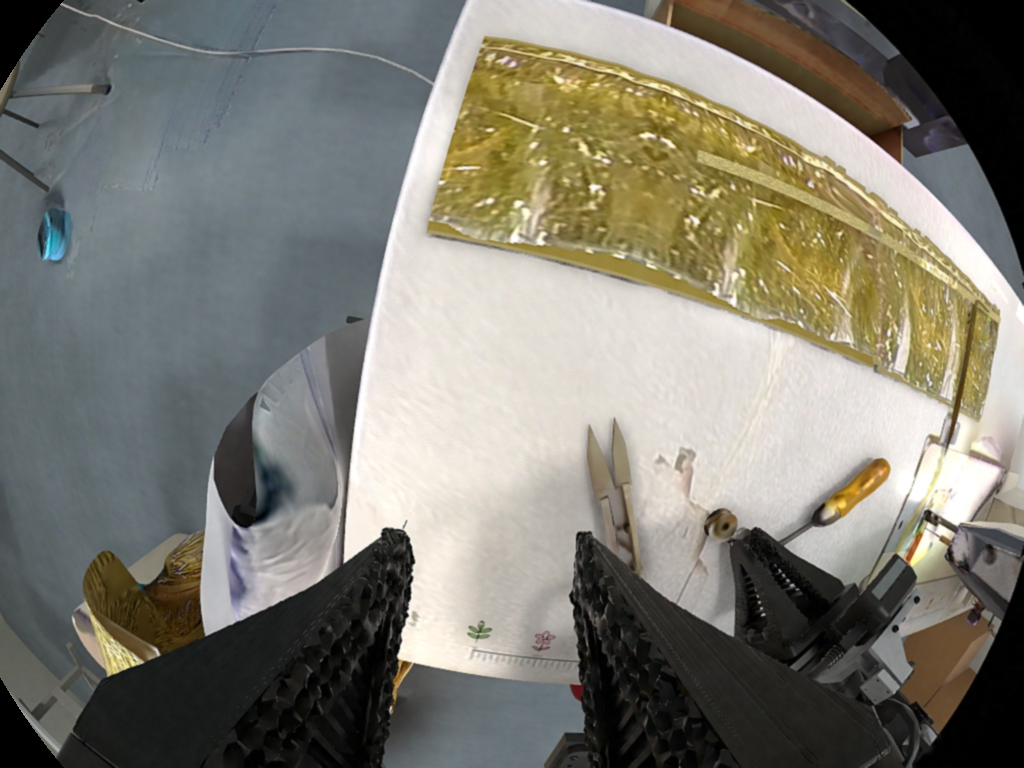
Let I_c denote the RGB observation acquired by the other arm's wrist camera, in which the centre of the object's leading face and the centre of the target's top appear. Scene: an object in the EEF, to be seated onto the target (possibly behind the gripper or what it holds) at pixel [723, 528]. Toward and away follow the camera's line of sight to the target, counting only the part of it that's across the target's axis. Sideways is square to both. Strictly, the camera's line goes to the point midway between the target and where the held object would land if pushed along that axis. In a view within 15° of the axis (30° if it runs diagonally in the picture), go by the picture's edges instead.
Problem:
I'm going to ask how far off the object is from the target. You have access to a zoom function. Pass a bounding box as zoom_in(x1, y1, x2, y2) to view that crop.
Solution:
zoom_in(680, 480, 780, 580)
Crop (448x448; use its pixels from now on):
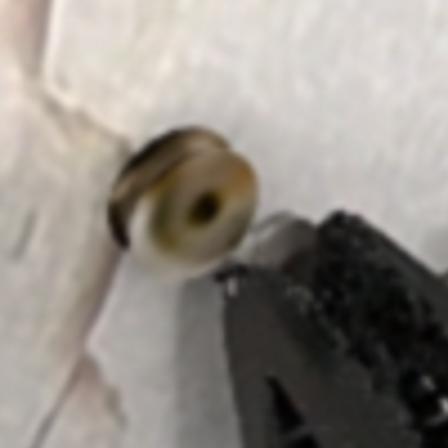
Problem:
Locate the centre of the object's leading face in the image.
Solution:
(267, 259)
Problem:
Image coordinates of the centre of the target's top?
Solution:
(195, 217)
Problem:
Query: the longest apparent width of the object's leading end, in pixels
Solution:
109 px
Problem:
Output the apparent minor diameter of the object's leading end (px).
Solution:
61 px
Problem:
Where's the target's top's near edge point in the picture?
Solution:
(158, 178)
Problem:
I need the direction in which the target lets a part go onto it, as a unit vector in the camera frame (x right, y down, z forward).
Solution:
[-0.02, -0.18, 0.98]
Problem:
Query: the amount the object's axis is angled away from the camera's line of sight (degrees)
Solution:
52.8°
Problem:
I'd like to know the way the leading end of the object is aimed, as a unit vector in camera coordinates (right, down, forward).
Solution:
[-0.24, -0.08, 0.97]
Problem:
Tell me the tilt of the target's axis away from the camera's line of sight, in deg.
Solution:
43.5°
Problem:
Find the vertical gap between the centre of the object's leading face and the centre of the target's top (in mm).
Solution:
6 mm
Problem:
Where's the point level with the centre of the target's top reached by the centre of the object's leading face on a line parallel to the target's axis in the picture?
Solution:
(250, 242)
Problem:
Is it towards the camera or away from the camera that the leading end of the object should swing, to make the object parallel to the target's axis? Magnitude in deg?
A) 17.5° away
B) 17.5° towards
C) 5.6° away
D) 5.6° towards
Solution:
C
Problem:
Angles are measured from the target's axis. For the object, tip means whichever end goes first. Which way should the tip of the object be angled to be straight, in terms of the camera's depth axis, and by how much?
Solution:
Away from the camera, 5.6°
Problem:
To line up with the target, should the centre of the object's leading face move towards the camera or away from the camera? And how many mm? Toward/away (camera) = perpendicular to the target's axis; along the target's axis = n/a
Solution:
Towards, 13 mm
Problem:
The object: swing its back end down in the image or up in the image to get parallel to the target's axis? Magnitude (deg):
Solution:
Down, 12.5°
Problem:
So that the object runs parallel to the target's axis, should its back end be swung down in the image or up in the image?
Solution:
Down
